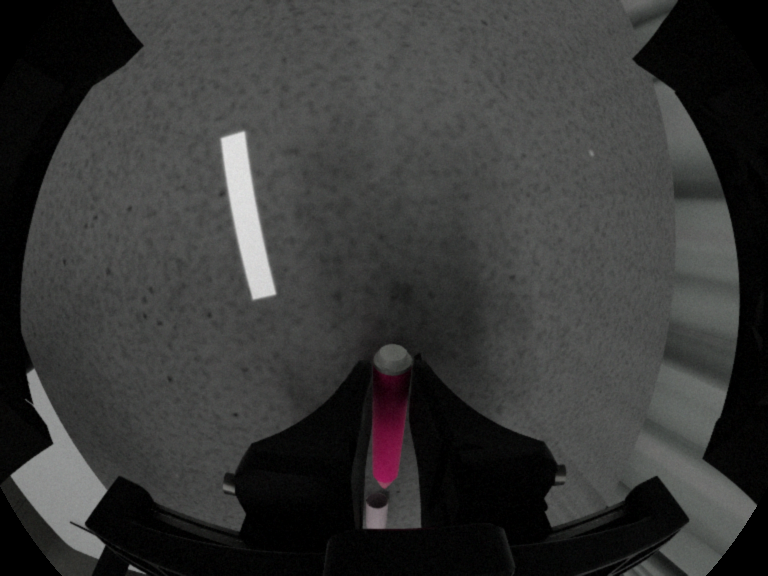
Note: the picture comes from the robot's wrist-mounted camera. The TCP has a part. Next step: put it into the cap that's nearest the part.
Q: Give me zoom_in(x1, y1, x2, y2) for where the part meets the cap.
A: zoom_in(320, 450, 420, 550)
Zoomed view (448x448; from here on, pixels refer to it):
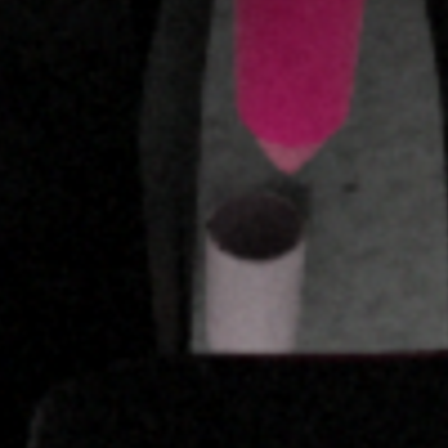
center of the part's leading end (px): (288, 165)
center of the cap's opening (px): (256, 226)
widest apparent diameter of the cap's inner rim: 89 px
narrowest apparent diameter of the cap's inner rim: 65 px
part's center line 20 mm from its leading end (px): (292, 107)
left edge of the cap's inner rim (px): (211, 223)
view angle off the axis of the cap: 37°
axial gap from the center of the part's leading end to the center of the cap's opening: 23.1 mm
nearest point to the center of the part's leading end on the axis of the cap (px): (260, 140)
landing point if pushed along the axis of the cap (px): (282, 250)
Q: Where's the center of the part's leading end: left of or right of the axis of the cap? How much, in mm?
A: 4.4 mm right
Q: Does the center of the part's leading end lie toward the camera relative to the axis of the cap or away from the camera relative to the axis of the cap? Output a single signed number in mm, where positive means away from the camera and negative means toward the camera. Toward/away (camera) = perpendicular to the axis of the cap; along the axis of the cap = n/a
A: -5.0
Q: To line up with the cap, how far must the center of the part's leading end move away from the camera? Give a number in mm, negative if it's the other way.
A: 5.0
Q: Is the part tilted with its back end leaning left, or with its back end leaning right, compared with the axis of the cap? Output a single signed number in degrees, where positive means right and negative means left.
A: 0
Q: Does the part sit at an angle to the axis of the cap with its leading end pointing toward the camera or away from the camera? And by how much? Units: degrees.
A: 15° away
